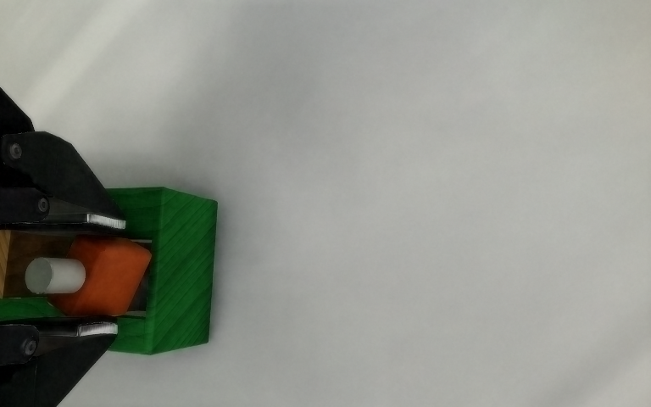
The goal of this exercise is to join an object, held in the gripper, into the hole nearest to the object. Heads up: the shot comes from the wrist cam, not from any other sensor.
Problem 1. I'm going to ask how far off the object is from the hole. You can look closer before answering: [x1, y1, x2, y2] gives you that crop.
[0, 200, 170, 370]
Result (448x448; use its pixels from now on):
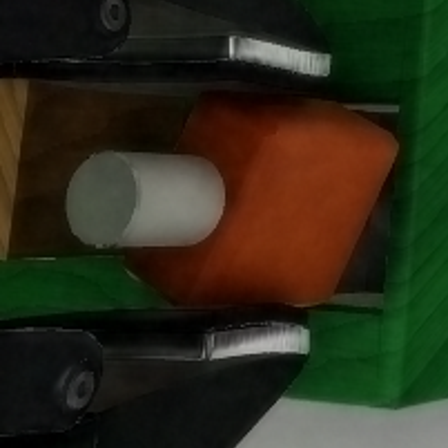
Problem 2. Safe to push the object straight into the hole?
Not yet. Swing the object's tail end 2.5° farther from the camera, pivoting on its leading end. Roll it 23.6° counterclockwise, as seen from its tail end. Then push it straight in.
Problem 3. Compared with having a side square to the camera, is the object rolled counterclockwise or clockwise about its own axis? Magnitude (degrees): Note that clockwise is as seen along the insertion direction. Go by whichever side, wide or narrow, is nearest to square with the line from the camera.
Clockwise, 24.9°
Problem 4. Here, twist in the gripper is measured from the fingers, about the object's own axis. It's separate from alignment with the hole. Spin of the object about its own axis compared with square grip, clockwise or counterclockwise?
Clockwise
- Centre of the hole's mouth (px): [337, 202]
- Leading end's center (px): [334, 202]
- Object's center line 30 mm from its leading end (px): [147, 199]
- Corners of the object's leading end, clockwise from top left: [335, 101], [408, 143], [333, 306], [262, 260]
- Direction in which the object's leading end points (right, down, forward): [0.30, 0.15, 0.94]
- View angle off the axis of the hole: 41.4°
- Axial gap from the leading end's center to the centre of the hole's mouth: 0.6 mm
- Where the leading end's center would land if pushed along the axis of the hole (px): [337, 202]
